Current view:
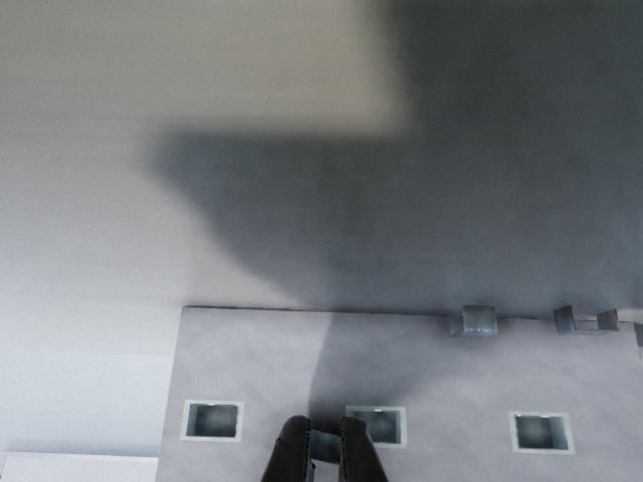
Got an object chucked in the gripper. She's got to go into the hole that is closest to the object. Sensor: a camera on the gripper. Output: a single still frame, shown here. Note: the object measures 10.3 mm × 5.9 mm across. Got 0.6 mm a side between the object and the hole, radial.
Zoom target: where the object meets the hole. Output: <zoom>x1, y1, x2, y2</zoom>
<zoom>160, 222, 420, 482</zoom>
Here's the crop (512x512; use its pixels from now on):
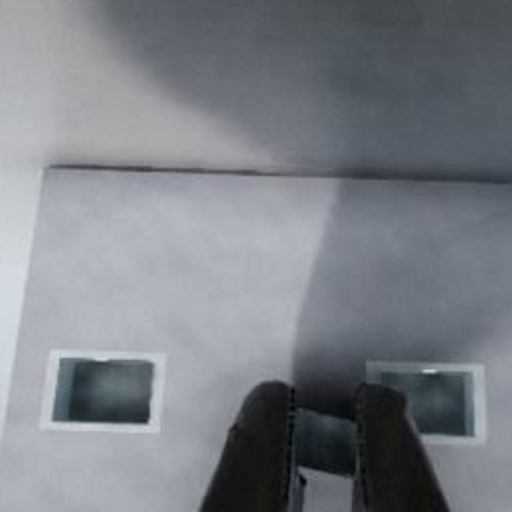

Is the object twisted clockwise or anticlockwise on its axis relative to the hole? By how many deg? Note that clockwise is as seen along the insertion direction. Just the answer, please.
10 degrees clockwise

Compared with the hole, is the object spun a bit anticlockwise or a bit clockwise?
clockwise

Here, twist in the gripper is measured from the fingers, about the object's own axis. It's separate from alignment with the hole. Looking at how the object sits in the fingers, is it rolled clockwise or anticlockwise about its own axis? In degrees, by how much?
11 degrees clockwise

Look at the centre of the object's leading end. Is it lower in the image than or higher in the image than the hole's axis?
Lower

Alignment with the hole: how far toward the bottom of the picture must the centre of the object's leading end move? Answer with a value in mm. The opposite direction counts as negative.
-4

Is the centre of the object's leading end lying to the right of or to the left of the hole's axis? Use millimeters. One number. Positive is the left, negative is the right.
12

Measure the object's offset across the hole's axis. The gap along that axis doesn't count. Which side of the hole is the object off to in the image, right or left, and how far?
Left, 12 mm
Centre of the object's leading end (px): x=321, y=442
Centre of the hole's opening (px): x=425, y=402
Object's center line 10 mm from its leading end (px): x=322, y=446
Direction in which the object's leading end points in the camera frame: [-0.01, 0.38, 0.92]
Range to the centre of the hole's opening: 11.5 cm

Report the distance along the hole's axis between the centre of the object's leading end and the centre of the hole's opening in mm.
Hard to tell when looking along the axis: probably 0 to 9 mm. A side view would settle it.
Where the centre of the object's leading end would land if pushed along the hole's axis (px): x=321, y=441
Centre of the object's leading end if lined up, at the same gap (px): x=426, y=402
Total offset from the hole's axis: 13 mm
